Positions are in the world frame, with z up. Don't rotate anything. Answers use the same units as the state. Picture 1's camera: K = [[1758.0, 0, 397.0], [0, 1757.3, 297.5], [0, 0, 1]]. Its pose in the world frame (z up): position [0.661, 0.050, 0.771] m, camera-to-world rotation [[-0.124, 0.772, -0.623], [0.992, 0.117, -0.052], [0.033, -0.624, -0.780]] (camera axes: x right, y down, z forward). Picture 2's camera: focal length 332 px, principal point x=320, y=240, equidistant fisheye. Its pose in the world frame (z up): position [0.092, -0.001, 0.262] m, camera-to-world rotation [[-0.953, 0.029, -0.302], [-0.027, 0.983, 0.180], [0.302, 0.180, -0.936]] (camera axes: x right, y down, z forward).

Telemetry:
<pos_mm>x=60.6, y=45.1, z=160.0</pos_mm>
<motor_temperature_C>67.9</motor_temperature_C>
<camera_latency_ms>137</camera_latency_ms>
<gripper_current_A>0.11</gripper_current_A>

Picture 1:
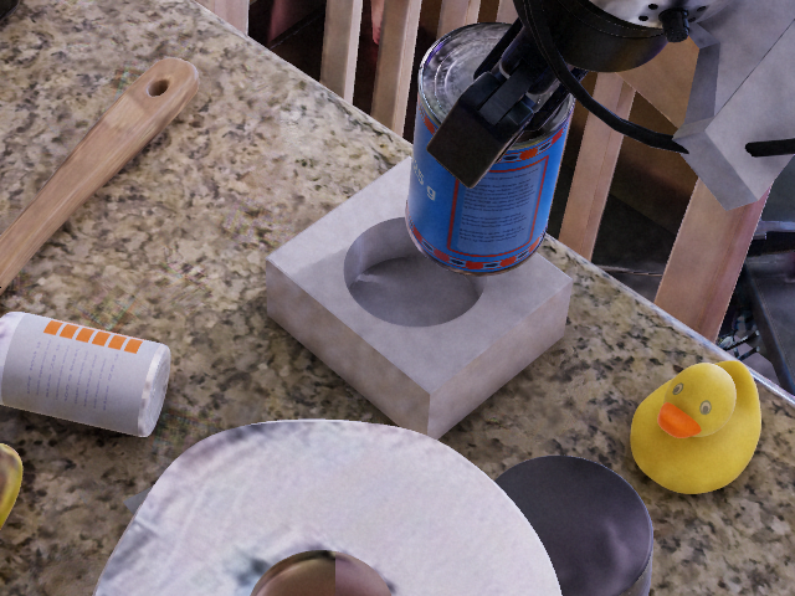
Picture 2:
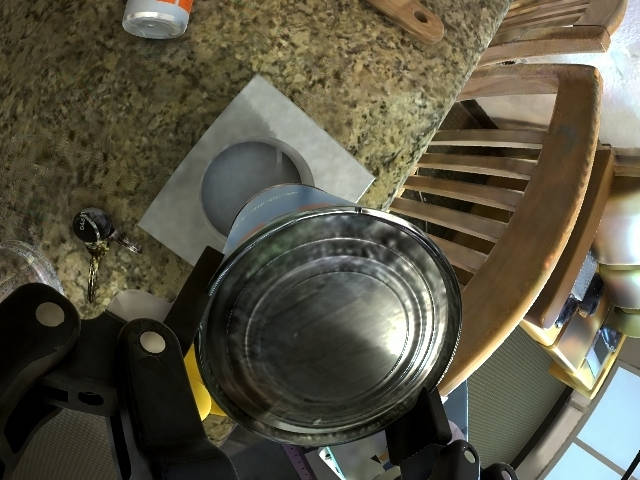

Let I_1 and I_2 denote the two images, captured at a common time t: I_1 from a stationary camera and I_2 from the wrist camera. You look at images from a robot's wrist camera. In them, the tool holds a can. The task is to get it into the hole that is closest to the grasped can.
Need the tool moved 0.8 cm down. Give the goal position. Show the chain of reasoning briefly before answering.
Now at x=60.6, y=45.1, z=160.0
Move by x=0.0, y=0.0, z=-8.0
x: 60.6 + 0.0 = 60.6
y: 45.1 + 0.0 = 45.1
z: 160.0 - 8.0 = 152.0
Answer: x=60.6, y=45.1, z=152.0
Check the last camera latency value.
137 ms
